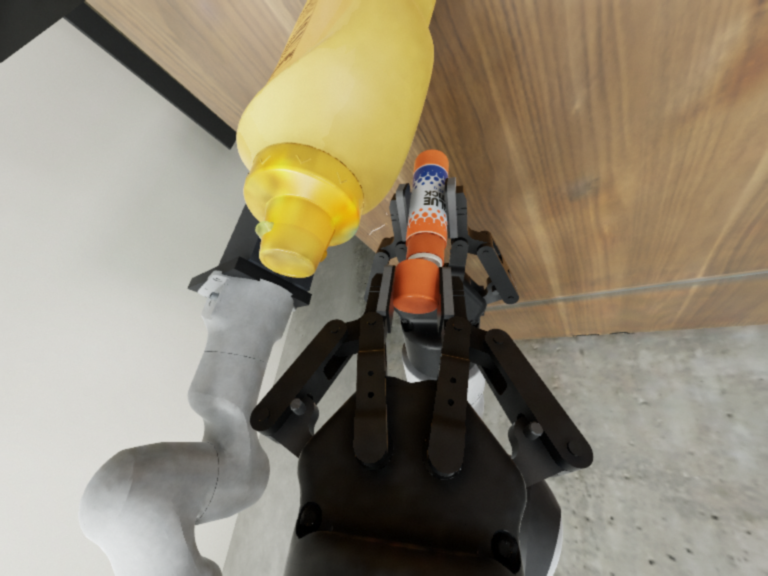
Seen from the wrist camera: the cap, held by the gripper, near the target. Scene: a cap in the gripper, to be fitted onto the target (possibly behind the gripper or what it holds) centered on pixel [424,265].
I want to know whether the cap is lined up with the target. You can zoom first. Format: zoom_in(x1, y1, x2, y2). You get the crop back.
zoom_in(360, 210, 460, 310)
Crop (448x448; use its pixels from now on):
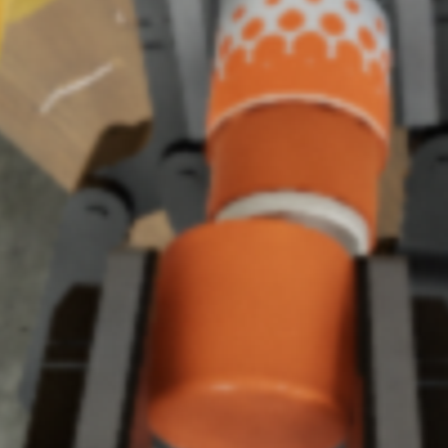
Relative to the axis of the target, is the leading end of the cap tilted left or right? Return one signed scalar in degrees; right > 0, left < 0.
-1
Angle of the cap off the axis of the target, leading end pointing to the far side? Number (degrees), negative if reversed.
0
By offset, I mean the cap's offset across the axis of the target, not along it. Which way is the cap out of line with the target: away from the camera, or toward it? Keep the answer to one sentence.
It is out of line toward the camera.
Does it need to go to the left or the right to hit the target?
right
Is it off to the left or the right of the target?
left
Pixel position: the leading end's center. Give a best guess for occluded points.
(256, 269)
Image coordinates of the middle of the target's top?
(289, 250)
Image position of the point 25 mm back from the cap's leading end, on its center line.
(247, 433)
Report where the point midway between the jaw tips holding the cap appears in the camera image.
(252, 329)
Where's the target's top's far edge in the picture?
(286, 289)
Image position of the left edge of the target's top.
(211, 246)
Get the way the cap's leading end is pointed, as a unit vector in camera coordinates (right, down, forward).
[0.10, -0.89, 0.43]
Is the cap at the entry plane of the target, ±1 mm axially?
no
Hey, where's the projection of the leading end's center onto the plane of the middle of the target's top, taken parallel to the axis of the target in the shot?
(258, 232)
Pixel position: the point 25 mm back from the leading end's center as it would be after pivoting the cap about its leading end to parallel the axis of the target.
(244, 433)
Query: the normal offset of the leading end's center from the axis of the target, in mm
7 mm
